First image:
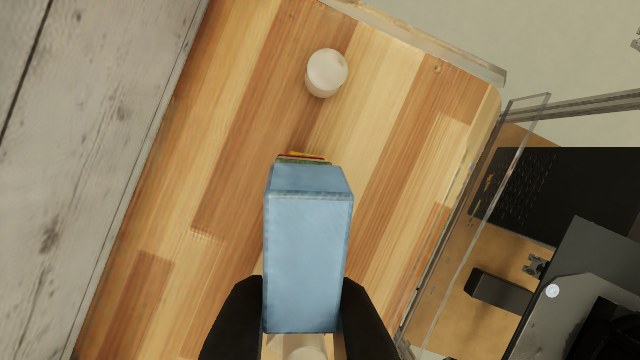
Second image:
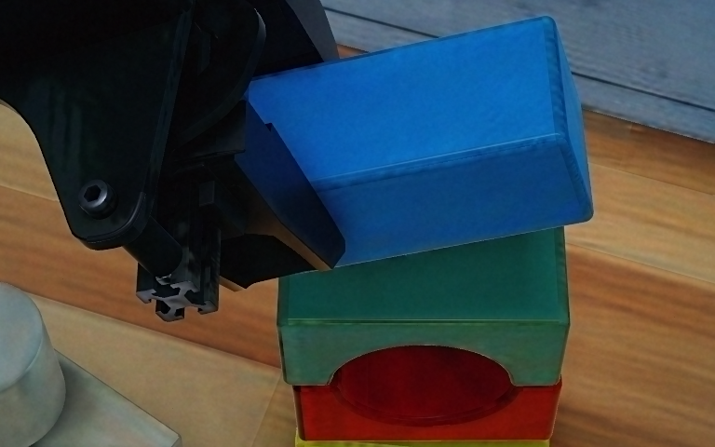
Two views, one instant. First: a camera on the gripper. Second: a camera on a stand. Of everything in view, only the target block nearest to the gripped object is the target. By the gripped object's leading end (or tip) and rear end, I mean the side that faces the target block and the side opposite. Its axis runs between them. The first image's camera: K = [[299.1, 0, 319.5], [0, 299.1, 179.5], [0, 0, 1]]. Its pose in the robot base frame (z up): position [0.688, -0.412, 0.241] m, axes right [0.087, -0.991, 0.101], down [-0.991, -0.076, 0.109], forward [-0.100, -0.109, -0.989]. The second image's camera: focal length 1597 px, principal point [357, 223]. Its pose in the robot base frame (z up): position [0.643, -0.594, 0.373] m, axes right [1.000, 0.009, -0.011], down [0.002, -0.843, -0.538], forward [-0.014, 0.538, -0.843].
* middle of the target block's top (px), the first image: [299, 217]
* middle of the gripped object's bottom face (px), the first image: [302, 228]
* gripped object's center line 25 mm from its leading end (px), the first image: [303, 265]
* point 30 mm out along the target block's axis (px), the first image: [302, 234]
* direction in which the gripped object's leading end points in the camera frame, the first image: [-0.08, -0.39, 0.92]
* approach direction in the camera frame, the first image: [-0.10, -0.11, 0.99]
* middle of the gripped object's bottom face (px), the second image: [436, 189]
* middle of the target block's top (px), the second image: [422, 261]
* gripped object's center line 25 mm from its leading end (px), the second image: [401, 117]
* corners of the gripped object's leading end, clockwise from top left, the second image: [290, 158], [581, 100], [596, 223], [290, 279]
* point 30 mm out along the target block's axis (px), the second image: [426, 180]
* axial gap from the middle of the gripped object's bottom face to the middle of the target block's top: 26.9 mm
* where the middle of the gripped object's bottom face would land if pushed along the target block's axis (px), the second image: [432, 261]
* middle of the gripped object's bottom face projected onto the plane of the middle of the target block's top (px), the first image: [300, 214]

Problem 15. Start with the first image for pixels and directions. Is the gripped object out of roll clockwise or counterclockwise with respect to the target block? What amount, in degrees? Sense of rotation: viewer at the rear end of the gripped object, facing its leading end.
counterclockwise, 2 degrees

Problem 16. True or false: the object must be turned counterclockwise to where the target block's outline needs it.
False

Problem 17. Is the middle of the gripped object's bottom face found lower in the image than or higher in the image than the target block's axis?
higher

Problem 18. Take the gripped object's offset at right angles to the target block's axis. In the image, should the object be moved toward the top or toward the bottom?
Bottom

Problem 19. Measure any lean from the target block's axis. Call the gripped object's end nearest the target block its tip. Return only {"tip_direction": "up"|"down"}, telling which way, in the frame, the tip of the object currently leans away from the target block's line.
{"tip_direction": "up"}
